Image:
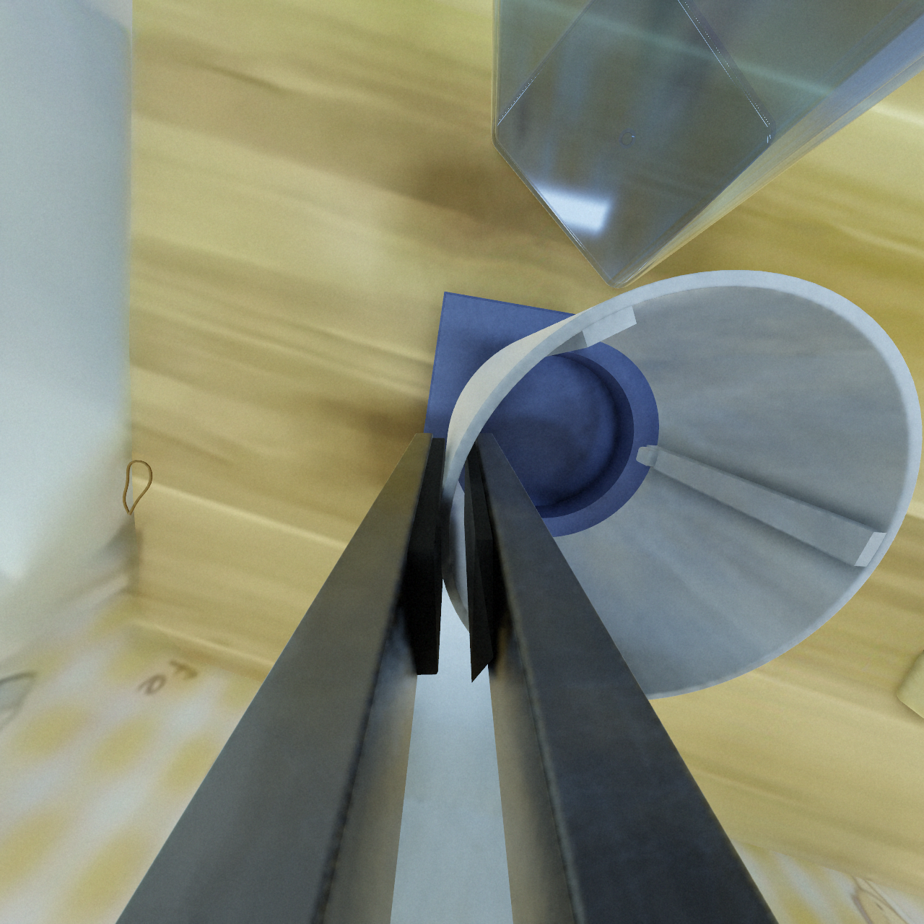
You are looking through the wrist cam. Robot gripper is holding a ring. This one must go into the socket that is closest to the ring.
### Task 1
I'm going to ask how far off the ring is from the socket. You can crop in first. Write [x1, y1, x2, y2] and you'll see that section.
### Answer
[360, 270, 690, 600]
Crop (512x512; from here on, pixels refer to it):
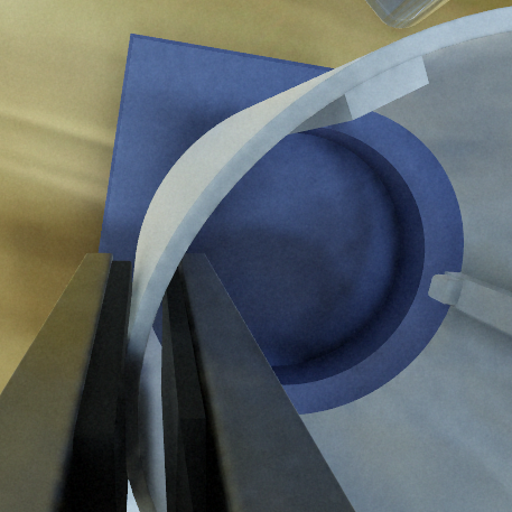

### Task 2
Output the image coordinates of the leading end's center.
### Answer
(302, 275)

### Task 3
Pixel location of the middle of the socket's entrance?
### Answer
(287, 263)

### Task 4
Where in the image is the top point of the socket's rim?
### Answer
(297, 125)

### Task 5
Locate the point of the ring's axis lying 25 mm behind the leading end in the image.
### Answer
(345, 309)

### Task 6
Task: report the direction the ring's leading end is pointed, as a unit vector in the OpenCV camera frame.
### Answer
[-0.02, -0.31, 0.95]

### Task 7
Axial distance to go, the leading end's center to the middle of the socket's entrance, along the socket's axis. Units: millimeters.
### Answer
Hard to tell from nearly end-on: probably 32 to 48 mm. A side view would settle it.

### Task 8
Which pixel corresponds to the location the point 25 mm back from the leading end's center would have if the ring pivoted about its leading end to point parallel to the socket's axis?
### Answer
(333, 299)

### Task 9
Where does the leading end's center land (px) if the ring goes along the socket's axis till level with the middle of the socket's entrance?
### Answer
(276, 255)

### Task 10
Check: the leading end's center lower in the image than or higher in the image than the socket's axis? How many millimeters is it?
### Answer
2.7 mm higher

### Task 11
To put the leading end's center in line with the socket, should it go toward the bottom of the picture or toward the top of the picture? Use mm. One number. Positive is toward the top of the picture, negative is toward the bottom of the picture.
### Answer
-2.7

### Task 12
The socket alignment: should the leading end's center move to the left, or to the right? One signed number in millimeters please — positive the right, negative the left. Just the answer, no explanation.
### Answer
+3.6

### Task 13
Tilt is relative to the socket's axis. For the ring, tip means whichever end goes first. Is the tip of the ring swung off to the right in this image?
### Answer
No.

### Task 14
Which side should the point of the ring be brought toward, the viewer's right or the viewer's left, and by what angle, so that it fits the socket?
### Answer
The viewer's right, 6°

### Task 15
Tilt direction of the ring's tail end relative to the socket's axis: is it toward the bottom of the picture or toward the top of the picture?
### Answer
down
